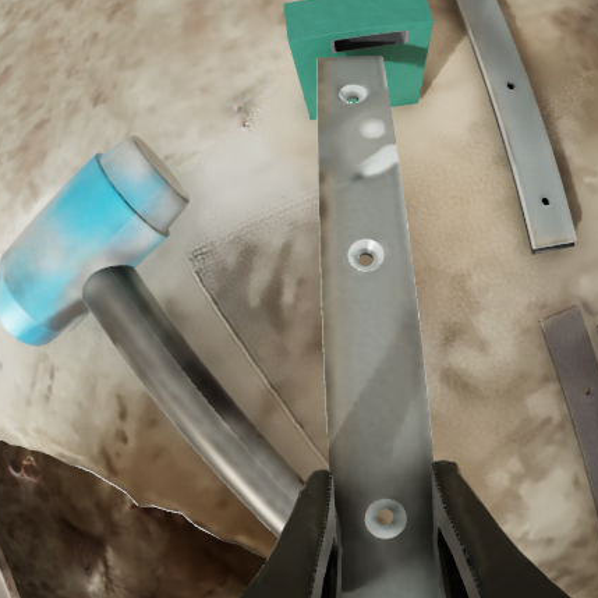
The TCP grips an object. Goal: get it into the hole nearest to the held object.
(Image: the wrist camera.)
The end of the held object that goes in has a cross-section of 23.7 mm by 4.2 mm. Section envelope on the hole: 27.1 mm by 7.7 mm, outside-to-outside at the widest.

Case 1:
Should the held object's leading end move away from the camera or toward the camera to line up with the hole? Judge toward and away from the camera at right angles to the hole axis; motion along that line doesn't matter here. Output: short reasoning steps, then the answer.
Leading end at (349, 60), hole at (370, 41)
Gap along the axis ≈ 9.6 mm
Pushed straight in, it lands at (345, 40)
Its miss has a component of 5.9 px toward the camera
Scale that way ≈ 1.55 px/mm
Offset = 5.9 / 1.55 = 3.8 mm
=> away
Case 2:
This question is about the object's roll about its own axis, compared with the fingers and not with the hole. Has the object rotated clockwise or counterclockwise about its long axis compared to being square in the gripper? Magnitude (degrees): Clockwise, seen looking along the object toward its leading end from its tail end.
clockwise, 3°
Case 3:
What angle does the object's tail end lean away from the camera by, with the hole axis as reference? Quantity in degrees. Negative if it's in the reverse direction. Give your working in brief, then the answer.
If it were straight, the object would be seen about 55° from end-on
It's seen about 38° from end-on
Its tail end leans 55 - 38 = 17° toward the camera, so its leading end points away from the camera
=> -17
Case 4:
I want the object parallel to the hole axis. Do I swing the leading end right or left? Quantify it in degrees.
left, 4°
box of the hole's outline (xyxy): [333, 30, 405, 52]
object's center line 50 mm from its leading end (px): (358, 165)
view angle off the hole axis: 53°
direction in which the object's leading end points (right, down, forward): [-0.06, -0.91, 0.41]
